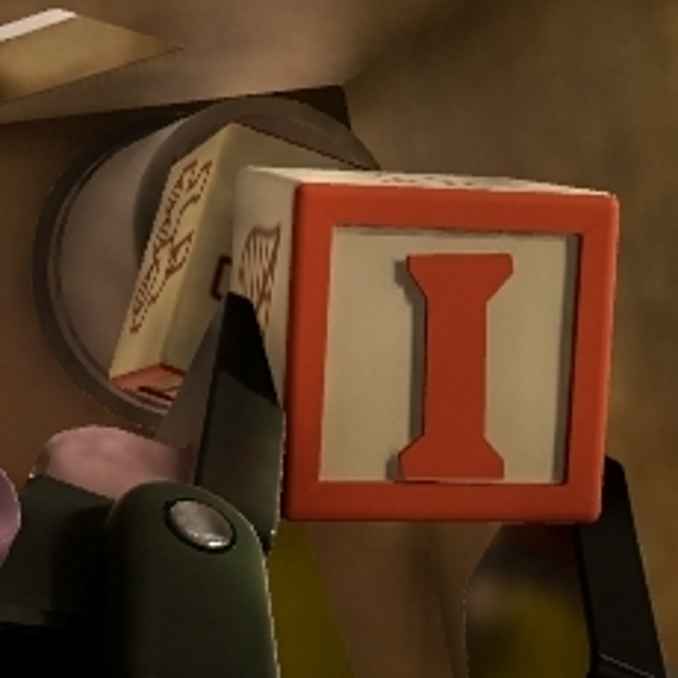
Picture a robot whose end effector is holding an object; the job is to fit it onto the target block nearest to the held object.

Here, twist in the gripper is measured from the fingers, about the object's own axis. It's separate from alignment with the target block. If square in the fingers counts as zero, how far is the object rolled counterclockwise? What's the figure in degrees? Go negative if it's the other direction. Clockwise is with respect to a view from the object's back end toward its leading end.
21
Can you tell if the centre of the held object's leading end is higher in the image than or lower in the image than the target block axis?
Lower
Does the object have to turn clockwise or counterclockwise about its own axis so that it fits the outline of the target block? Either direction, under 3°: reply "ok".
Clockwise
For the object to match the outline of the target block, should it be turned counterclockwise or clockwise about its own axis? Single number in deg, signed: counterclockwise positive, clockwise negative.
-16
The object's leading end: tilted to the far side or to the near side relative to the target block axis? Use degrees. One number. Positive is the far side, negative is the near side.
9
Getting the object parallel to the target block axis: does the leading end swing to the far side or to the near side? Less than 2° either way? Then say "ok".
Near side
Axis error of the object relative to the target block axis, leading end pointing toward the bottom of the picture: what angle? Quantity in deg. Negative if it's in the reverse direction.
-10
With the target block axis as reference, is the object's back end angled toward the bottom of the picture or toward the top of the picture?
Down
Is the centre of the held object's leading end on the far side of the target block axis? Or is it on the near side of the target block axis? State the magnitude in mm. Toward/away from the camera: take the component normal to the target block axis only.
Near side, 2 mm
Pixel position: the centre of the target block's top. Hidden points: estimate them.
(317, 281)
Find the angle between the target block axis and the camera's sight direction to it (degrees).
19°
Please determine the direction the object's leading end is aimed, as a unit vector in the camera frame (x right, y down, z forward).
[-0.18, -0.08, 0.98]
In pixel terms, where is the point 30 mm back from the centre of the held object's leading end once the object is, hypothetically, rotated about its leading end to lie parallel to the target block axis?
(484, 283)
